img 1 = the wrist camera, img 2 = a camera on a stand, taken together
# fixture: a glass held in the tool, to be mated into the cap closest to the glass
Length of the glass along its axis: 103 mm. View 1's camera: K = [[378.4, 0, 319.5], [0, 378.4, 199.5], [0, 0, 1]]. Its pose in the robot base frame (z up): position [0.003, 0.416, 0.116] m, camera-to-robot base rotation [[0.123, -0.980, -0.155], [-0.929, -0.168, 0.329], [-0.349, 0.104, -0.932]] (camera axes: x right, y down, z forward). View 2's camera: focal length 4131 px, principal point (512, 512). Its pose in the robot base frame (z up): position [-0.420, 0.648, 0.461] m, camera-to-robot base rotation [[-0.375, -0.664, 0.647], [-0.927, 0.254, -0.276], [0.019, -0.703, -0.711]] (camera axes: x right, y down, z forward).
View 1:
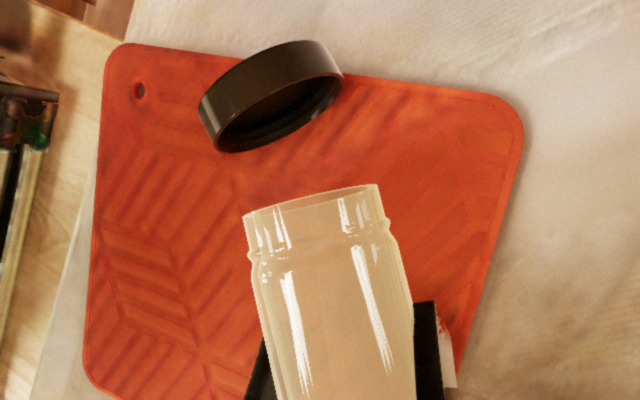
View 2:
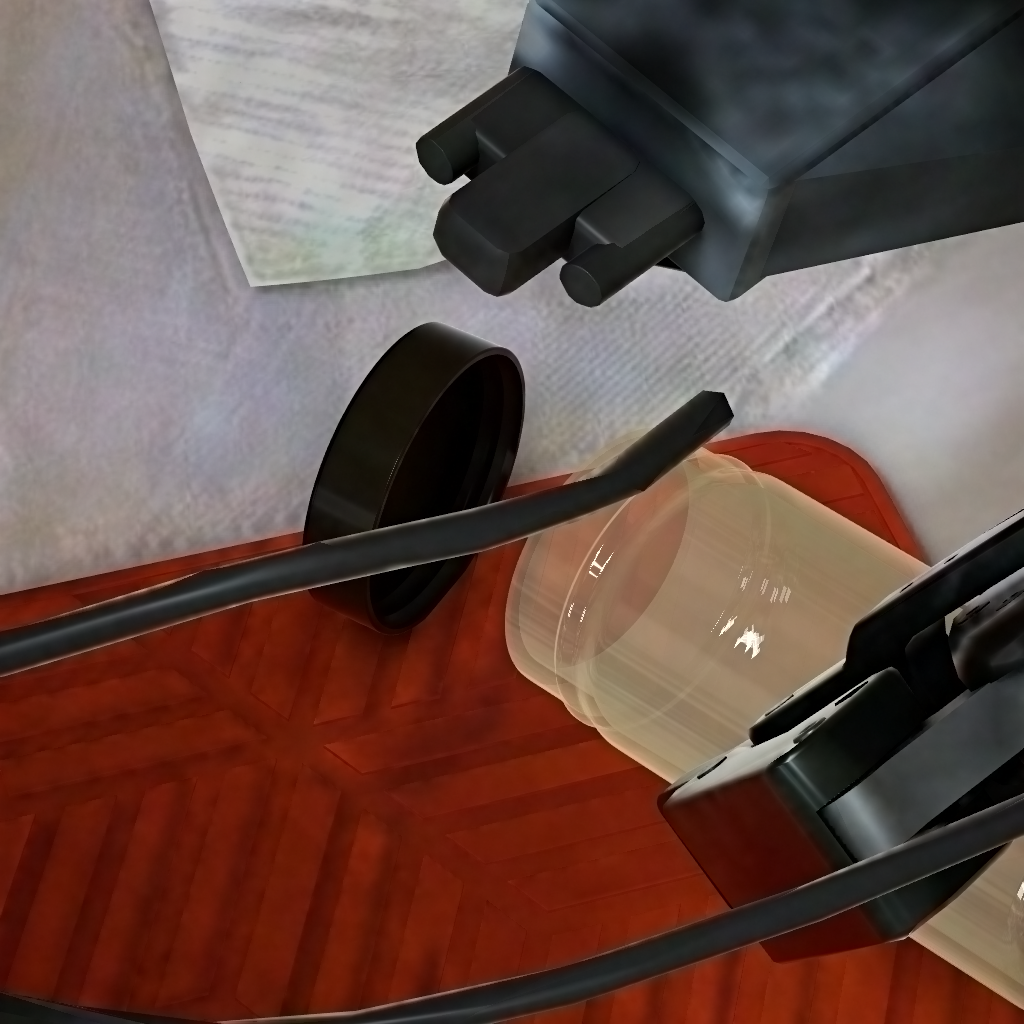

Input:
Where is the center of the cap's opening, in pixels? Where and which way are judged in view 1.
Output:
(281, 117)
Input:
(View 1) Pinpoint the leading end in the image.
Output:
(310, 201)
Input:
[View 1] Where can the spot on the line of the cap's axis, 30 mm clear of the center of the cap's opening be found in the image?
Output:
(322, 194)
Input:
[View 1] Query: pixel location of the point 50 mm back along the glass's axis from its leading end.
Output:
(346, 354)
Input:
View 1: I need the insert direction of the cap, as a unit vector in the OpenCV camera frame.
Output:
[-0.47, -0.88, 0.07]
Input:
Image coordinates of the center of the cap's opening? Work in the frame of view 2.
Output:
(447, 492)
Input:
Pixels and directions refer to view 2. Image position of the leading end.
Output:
(604, 556)
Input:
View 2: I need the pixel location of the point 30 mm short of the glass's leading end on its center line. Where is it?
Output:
(750, 645)
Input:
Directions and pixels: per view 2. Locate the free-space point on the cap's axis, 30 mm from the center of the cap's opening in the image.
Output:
(612, 564)
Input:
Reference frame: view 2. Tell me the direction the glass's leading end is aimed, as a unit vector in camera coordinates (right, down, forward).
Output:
[-0.72, -0.44, 0.54]
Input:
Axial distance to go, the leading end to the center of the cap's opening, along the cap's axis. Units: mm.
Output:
30.3 mm
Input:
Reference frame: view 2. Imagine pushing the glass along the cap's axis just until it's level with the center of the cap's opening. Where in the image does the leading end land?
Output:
(437, 483)
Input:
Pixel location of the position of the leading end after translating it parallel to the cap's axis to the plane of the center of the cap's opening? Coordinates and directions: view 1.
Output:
(267, 121)
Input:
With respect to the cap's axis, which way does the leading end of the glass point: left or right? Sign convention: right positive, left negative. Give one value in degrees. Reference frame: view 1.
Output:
14.5
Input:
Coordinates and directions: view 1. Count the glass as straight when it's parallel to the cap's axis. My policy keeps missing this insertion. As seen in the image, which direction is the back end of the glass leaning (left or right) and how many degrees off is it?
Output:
Left, 14.5 degrees
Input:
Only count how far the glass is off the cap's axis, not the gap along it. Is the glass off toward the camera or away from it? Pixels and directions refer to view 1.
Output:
toward
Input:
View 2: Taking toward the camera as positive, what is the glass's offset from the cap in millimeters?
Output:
5.6 mm
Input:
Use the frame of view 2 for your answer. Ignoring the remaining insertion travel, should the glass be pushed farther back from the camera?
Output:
Yes.
